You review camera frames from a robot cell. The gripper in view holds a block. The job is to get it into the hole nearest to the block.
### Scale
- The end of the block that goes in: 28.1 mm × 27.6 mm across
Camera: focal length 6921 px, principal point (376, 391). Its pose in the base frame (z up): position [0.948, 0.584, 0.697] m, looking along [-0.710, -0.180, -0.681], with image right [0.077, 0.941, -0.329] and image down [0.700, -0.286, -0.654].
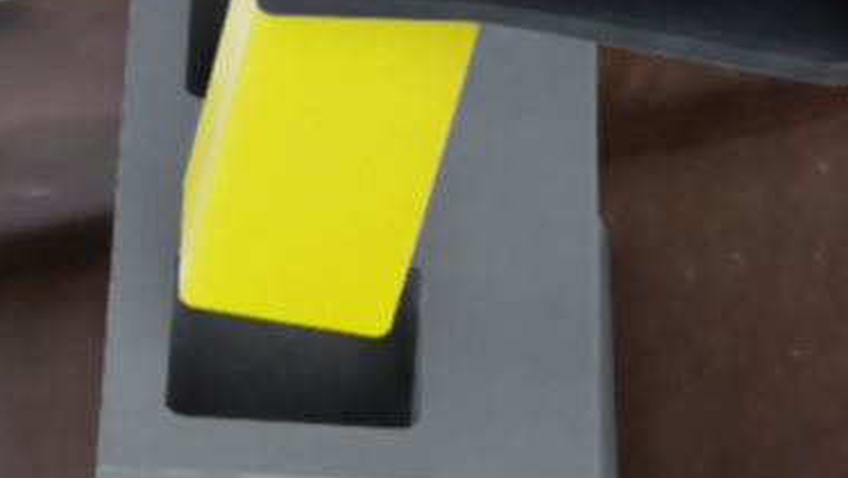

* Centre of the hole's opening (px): (295, 338)
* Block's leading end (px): (285, 257)
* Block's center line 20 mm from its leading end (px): (316, 137)
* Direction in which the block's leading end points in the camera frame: [-0.20, 0.75, 0.63]
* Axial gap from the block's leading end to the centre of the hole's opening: 14 mm
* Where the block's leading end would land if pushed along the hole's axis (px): (279, 340)
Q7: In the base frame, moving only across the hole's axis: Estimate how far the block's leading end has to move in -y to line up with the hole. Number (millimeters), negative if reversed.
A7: -2
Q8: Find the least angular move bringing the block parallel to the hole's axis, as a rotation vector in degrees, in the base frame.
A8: [8, 2, 0]
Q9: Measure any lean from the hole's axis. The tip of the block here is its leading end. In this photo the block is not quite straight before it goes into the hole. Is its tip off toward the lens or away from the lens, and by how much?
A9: Toward the lens, 2.8°
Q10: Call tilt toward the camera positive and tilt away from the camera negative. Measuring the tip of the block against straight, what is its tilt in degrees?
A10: +2.8°
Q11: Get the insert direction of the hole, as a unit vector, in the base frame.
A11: [0.04, -0.39, -0.92]
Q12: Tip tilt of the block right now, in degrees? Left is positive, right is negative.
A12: +8.2°
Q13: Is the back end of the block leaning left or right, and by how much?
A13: Right, 8.2°
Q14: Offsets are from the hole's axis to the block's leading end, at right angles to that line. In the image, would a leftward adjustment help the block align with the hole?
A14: No
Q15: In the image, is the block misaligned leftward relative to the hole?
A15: Yes
